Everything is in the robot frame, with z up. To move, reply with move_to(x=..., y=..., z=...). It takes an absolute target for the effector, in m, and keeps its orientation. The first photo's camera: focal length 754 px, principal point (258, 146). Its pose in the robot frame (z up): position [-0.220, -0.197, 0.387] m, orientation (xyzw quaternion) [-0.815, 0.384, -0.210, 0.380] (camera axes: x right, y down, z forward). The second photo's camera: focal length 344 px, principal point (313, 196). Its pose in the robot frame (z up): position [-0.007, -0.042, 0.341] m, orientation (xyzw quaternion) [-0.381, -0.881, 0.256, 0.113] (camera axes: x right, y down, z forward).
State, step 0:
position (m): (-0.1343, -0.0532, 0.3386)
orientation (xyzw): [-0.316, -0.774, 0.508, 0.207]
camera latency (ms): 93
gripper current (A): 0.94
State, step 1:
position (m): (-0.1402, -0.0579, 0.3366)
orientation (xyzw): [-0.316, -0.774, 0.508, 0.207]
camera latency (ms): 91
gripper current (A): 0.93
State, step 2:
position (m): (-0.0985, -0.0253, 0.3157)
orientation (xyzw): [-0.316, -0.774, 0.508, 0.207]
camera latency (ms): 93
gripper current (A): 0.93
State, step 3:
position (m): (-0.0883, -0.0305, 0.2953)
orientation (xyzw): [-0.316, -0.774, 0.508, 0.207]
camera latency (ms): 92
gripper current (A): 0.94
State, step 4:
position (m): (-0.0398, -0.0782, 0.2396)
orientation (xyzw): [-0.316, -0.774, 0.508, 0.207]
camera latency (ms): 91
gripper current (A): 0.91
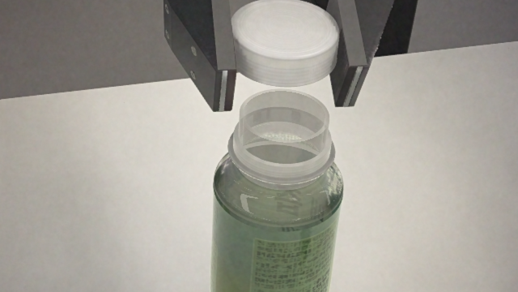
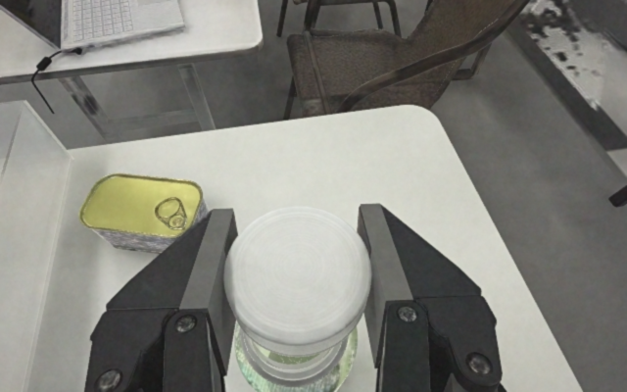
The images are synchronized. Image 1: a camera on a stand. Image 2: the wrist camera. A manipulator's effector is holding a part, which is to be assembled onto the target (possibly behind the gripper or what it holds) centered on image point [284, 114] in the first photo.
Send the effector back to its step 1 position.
move_to(x=-0.1402, y=-0.0579, z=0.3366)

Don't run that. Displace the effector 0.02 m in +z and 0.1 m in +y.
move_to(x=-0.0398, y=0.0218, z=0.2596)

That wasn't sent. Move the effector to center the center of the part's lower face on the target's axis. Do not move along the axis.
move_to(x=-0.0361, y=-0.0790, z=0.2396)
